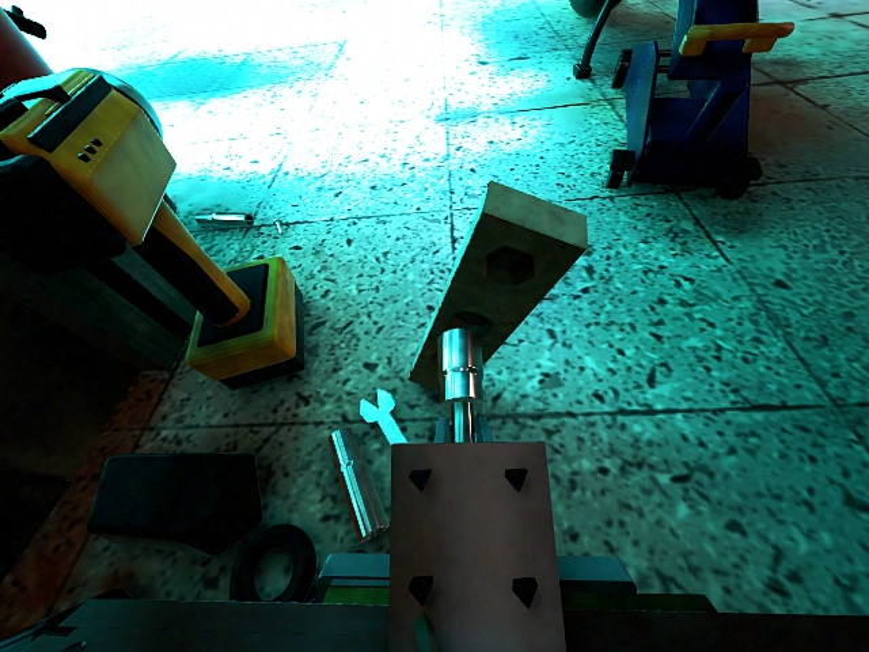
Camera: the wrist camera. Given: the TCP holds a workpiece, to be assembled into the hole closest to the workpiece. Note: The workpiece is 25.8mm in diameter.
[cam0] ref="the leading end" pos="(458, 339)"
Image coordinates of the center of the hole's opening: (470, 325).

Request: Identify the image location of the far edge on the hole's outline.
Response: (468, 337)

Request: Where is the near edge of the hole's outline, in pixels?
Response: (474, 312)

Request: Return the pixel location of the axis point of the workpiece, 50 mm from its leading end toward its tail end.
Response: (463, 420)

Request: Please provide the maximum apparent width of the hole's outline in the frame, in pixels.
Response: 46 px

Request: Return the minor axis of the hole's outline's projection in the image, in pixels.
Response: 26 px

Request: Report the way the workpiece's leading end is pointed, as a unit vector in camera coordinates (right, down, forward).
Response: [0.00, -0.82, 0.58]

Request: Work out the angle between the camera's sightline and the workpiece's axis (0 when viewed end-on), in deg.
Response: 57 degrees

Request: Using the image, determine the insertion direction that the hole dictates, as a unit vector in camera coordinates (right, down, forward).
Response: [0.23, -0.81, 0.54]

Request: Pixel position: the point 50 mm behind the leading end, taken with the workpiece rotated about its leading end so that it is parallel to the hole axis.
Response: (440, 418)

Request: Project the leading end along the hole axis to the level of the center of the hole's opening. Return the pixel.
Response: (462, 325)

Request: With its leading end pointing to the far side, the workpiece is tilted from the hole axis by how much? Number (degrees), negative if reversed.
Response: 2

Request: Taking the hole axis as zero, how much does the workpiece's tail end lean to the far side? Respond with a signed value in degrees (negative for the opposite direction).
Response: -2

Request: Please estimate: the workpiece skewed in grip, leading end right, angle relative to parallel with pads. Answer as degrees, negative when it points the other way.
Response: -1

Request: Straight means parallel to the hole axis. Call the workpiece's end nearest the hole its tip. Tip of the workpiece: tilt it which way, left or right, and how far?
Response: 14° to the right

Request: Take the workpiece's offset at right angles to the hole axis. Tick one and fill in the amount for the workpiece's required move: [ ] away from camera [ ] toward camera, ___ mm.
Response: Toward camera, 2.3 mm

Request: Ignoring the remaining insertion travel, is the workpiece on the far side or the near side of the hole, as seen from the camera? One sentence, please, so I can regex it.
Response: It is on the far side.
